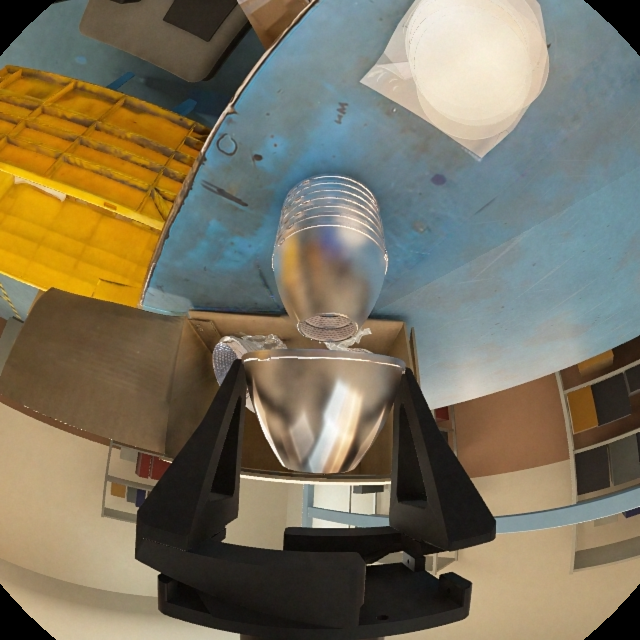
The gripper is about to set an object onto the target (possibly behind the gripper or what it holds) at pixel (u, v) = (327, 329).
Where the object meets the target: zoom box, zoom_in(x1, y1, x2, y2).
zoom_in(140, 150, 490, 500)
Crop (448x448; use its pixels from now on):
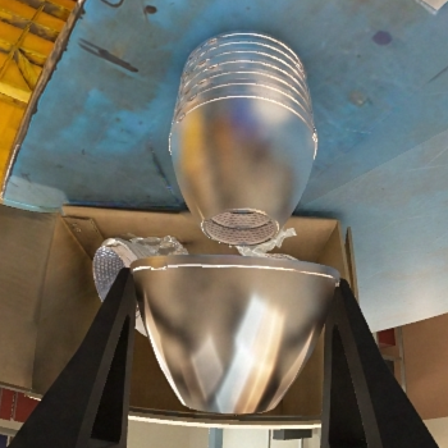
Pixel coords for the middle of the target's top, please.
x=240, y=229
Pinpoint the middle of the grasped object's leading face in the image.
x=234, y=273
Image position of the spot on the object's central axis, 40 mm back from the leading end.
x=229, y=389
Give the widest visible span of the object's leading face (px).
210 px
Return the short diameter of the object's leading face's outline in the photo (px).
30 px
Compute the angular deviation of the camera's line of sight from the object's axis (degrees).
82 deg
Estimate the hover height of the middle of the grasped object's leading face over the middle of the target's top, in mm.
26 mm
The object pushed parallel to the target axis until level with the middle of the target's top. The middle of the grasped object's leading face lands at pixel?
x=237, y=210
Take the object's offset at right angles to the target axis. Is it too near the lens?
Yes
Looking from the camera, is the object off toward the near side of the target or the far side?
Near side
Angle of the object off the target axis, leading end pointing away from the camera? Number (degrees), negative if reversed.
-14
